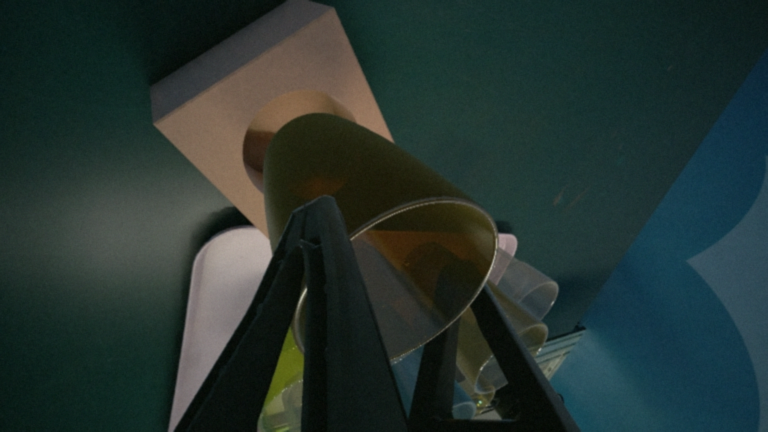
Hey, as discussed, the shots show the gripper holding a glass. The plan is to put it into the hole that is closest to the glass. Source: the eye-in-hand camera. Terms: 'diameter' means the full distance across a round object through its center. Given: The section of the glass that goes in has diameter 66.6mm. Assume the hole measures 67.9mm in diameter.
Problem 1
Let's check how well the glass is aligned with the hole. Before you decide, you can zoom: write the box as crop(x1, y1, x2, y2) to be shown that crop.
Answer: crop(180, 0, 510, 330)
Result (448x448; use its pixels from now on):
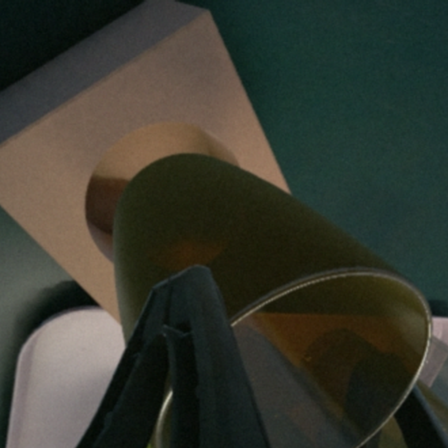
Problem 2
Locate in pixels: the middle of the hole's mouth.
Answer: (171, 205)
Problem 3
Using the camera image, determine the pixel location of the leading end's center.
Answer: (183, 217)
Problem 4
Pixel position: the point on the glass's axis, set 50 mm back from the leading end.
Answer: (232, 289)
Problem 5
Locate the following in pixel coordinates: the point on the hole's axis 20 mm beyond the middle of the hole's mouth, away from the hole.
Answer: (188, 225)
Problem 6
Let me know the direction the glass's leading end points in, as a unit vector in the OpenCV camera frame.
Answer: [-0.44, -0.56, 0.70]
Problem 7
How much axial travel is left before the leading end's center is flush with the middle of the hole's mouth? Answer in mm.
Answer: 18.2 mm
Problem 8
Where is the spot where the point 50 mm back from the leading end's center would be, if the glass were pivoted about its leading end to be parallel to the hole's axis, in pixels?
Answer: (238, 281)
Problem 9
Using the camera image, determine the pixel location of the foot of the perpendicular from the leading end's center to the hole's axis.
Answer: (186, 223)
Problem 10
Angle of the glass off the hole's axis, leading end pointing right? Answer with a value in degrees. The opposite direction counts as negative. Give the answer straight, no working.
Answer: 3
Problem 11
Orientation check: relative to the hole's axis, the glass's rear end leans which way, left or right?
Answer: Left
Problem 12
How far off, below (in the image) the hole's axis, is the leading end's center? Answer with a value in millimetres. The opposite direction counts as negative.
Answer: -3.1
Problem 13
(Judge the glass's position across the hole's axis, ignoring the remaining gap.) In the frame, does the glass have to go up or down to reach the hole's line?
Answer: It has to go down in the frame.
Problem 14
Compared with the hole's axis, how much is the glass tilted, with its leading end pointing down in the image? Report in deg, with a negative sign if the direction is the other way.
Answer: -3
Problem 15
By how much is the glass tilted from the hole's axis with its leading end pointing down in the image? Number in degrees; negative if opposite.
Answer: -3
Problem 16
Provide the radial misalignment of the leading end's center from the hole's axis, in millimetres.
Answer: 3.2 mm
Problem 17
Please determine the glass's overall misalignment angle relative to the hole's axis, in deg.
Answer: 4 deg
